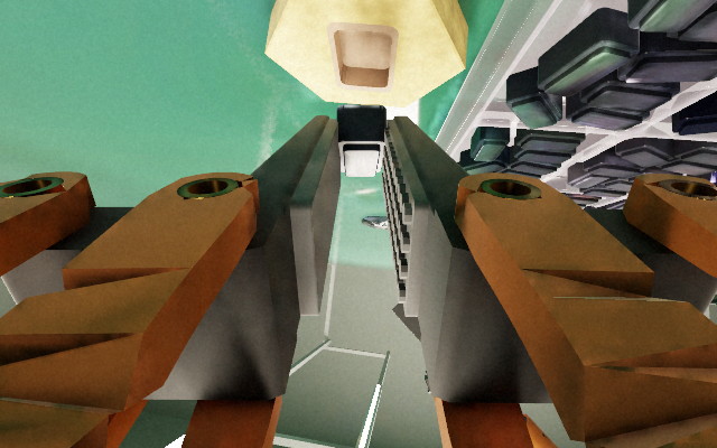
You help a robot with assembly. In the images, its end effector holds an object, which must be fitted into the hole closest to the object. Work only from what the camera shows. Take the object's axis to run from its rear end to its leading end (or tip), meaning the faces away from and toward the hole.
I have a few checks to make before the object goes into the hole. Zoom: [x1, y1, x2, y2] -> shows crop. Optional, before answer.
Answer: [250, 0, 480, 230]
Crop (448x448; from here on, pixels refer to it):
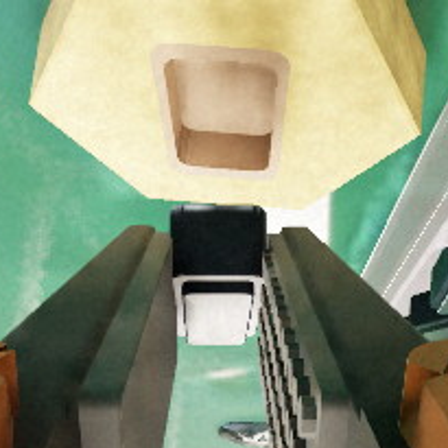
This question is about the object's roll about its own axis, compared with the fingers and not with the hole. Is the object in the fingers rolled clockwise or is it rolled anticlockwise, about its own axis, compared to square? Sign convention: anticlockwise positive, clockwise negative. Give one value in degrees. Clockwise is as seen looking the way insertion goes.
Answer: -1
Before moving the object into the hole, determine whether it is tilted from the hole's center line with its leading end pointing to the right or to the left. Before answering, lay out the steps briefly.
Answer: Leading end at (216, 245)
10 mm back along its center line: (216, 303)
If it were straight, that would be at (210, 303)
The difference has a component of 6.7 px to the right
At about 6.2 px/mm, that's 6.7 / 6.2 = 1.1 mm
Its rear end leans asin(1.1 / 10) = 6° that way, so its leading end points to the left
=> Left
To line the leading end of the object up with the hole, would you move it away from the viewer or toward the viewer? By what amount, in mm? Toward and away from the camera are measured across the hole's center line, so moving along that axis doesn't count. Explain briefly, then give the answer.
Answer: Leading end at (216, 245), hole at (221, 121)
Gap along the axis ≈ 25.7 mm
Pushed straight in, it lands at (232, 102)
Its miss has a component of 20.5 px toward the viewer
Scale that way ≈ 3.58 px/mm
Offset = 20.5 / 3.58 = 5.7 mm
=> Away, 5.7 mm
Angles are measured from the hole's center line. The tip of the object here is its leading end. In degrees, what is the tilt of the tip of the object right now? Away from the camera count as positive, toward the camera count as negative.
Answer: +2°
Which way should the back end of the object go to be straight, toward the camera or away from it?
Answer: Away from the camera, by 2°.
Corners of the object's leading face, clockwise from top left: (168, 202), (268, 202), (254, 279), (175, 279)
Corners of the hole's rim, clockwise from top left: (161, 56), (278, 65), (268, 172), (178, 165)
